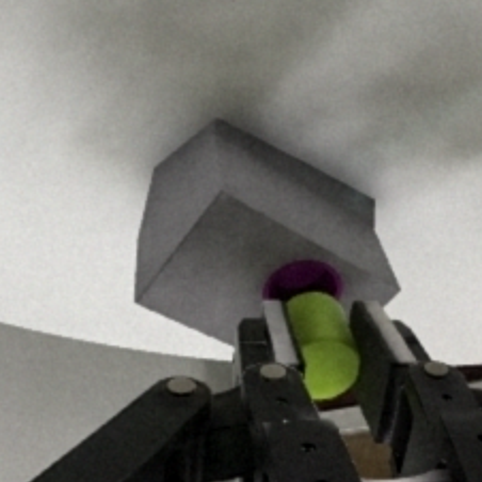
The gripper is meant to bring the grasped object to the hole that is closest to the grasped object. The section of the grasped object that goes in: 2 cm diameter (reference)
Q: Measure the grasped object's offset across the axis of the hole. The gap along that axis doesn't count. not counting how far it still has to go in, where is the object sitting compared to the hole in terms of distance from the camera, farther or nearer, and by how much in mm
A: nearer, 1.9 mm

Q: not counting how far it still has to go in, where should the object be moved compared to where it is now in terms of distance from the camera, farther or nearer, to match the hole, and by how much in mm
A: farther, 1.9 mm

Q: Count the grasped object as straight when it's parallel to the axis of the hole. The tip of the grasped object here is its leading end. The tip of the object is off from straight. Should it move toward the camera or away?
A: toward

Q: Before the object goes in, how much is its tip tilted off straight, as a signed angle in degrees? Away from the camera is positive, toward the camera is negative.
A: +11°

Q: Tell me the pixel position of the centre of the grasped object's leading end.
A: (310, 321)

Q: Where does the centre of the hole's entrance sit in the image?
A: (302, 292)

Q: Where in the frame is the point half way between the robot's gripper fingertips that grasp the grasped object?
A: (314, 332)

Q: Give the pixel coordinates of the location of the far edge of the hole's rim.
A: (309, 316)

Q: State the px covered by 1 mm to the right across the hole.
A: 3.3

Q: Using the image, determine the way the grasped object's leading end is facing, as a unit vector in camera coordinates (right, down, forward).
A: [0.00, -0.42, 0.91]

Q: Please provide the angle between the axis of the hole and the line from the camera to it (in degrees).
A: 42

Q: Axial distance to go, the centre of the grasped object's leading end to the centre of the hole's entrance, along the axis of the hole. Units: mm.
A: 15.0 mm

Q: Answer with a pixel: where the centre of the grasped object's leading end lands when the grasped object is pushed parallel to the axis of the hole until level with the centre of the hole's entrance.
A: (301, 287)

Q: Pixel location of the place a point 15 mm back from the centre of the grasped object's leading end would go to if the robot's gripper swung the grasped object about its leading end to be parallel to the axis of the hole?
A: (320, 360)

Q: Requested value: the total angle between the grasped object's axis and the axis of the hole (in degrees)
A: 11
